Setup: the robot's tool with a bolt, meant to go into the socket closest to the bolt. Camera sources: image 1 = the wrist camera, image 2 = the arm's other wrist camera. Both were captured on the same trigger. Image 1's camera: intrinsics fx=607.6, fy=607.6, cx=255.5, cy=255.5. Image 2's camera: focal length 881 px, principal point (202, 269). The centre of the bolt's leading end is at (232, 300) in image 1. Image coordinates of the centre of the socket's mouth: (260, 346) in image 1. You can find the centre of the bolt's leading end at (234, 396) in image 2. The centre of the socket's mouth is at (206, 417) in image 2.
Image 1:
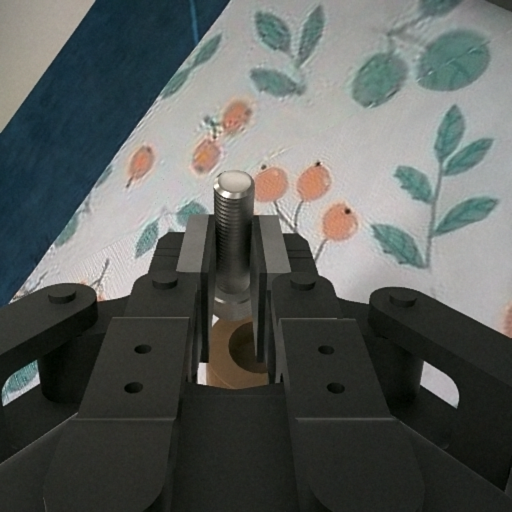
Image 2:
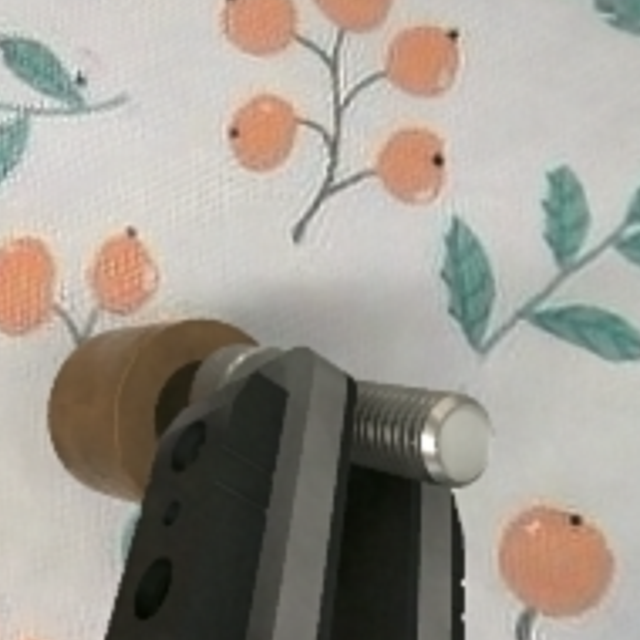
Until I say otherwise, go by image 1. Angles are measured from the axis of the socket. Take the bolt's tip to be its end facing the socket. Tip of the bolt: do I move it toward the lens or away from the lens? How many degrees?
Toward the lens, 5°

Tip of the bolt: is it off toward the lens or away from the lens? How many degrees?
Away from the lens, 5°
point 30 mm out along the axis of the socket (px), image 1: (265, 286)
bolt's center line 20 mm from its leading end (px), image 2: (306, 410)

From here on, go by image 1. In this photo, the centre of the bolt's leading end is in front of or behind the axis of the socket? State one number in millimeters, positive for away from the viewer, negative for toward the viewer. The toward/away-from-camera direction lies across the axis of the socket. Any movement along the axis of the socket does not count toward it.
-0.7

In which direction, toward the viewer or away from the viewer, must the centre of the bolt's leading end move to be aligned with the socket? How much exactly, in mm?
0.7 mm away
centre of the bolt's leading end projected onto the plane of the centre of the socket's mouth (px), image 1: (230, 346)
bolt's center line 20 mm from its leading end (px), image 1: (233, 258)
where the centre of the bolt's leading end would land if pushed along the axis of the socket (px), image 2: (164, 394)
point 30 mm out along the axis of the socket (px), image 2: (304, 425)

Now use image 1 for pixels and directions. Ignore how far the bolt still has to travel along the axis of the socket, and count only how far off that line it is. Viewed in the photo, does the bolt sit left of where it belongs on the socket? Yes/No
Yes

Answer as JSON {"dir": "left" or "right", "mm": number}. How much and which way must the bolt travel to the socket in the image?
{"dir": "right", "mm": 9.5}
